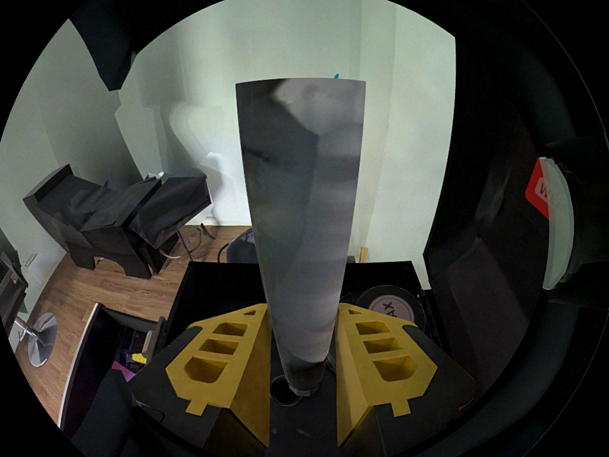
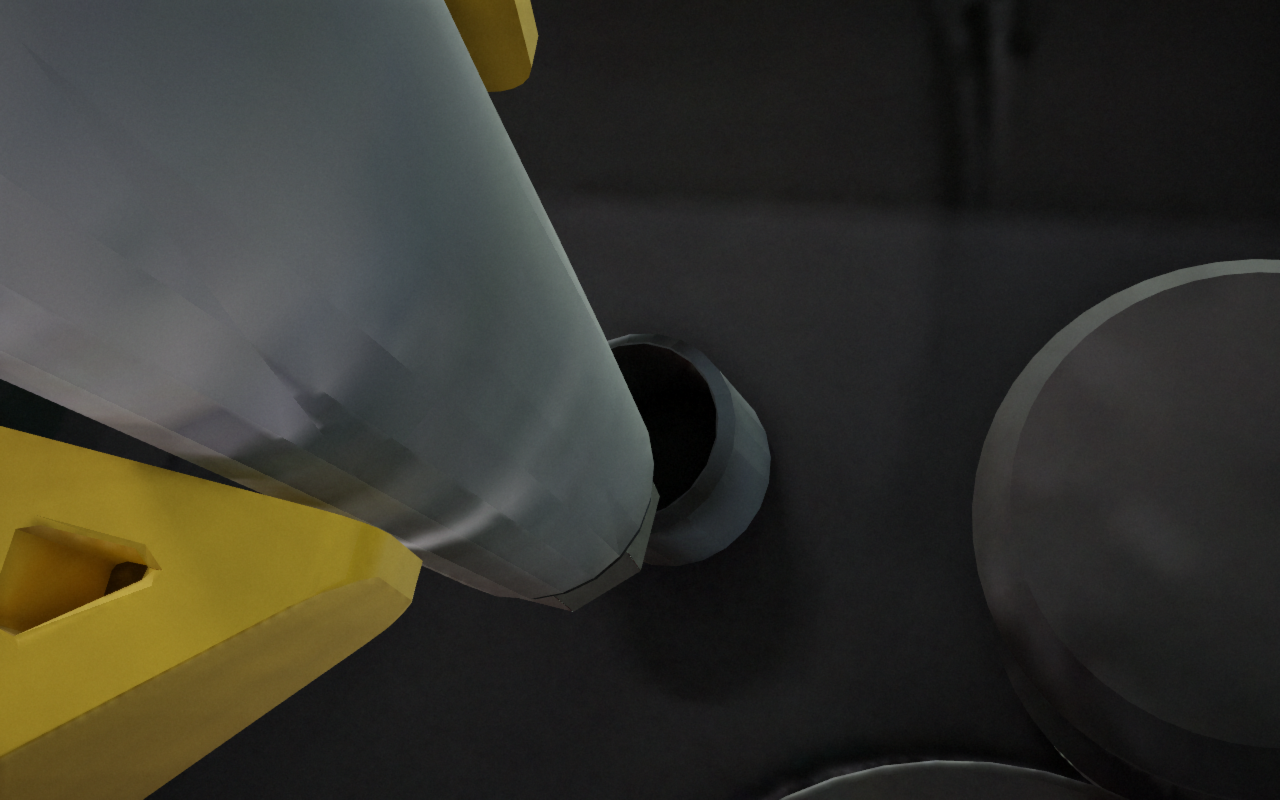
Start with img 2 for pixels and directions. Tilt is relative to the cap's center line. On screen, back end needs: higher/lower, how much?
Higher, 3°
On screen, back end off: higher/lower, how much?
Lower, 3°
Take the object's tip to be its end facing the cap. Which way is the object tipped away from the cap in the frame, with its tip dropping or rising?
rising
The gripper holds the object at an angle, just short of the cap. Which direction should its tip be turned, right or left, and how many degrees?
Right, 13 degrees
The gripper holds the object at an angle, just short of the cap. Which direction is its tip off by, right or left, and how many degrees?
Left, 13 degrees
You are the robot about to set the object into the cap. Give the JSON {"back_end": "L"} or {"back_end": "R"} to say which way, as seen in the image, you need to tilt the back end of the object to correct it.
{"back_end": "L"}
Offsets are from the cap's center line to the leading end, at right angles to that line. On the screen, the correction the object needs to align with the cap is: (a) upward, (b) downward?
(a) upward
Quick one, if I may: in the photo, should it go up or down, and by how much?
Up, 14.8 mm
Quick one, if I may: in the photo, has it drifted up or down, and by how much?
Down, 14.8 mm
